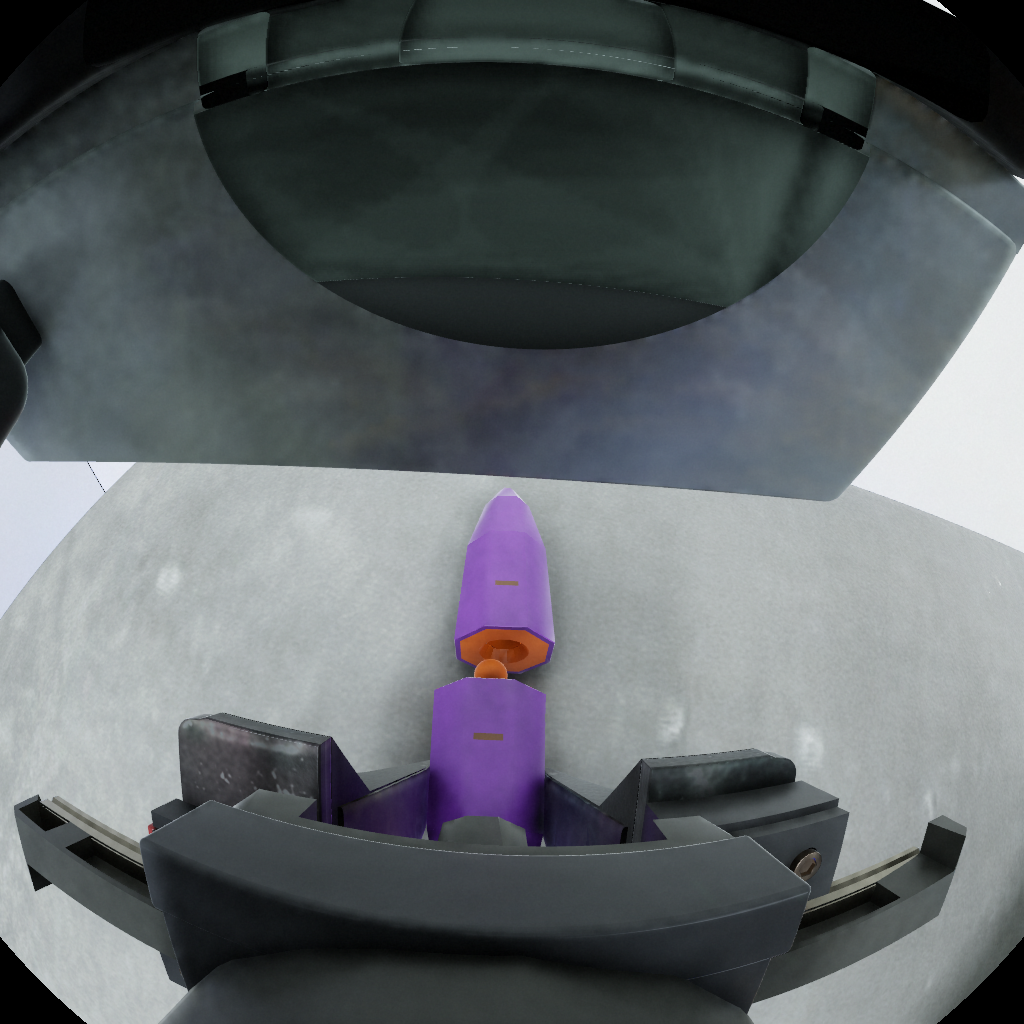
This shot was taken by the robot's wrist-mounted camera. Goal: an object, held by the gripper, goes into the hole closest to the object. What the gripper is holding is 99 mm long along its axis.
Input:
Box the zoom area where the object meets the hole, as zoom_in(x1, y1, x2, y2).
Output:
zoom_in(380, 600, 580, 800)
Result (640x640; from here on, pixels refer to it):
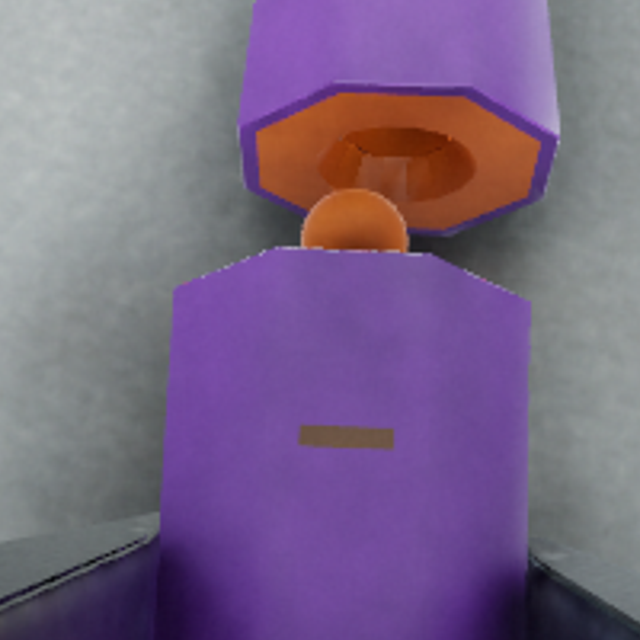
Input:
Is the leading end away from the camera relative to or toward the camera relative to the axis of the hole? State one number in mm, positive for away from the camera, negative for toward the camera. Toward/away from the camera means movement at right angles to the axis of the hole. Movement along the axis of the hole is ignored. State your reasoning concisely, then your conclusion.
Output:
Leading end at [356, 195], hole at [396, 165]
Gap along the axis ≈ 5.4 mm
Pushed straight in, it lands at [357, 150]
Its miss has a component of 13.5 px toward the camera
Scale that way ≈ 4.38 px/mm
Offset = 13.5 / 4.38 = 3.1 mm
=> -3.1
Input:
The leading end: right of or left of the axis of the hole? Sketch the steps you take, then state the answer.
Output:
Leading end at [356, 195], hole at [396, 165]
Gap along the axis ≈ 5.4 mm
Pushed straight in, it lands at [357, 150]
Its miss has a component of 39.2 px left
Scale that way ≈ 9.3 px/mm
Offset = 39.2 / 9.3 = 4.2 mm
=> Left
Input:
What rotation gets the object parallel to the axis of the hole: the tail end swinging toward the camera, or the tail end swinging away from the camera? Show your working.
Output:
Leading end at [356, 195]
30 mm back along its center line: [345, 463]
If it were straight, that would be at [346, 466]
The difference has a component of 2.6 px toward the camera
At about 2.9 px/mm, that's 2.6 / 2.9 = 0.9 mm
Its tail end leans asin(0.9 / 30) = 2° that way, so its leading end points away from the camera
=> Away
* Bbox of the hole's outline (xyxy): [320, 128, 472, 199]
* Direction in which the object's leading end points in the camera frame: [0.01, -0.68, 0.74]
